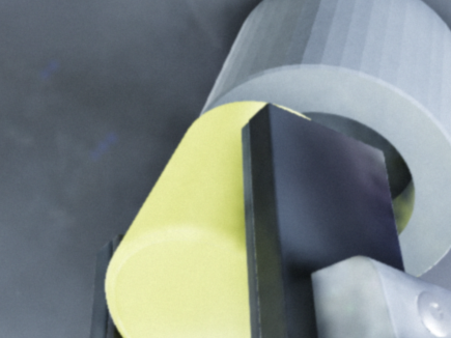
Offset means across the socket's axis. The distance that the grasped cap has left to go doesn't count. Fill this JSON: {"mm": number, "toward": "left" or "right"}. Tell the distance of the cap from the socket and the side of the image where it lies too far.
{"mm": 9.6, "toward": "left"}
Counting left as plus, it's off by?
9.6 mm
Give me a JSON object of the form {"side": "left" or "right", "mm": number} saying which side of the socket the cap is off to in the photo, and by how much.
{"side": "left", "mm": 9.6}
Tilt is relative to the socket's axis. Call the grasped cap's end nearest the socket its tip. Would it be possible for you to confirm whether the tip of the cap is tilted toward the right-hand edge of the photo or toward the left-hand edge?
It is tilted toward the right-hand edge.
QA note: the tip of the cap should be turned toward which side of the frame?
Left
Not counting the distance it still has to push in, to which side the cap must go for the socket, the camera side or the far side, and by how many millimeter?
To the far side, 5.1 mm.
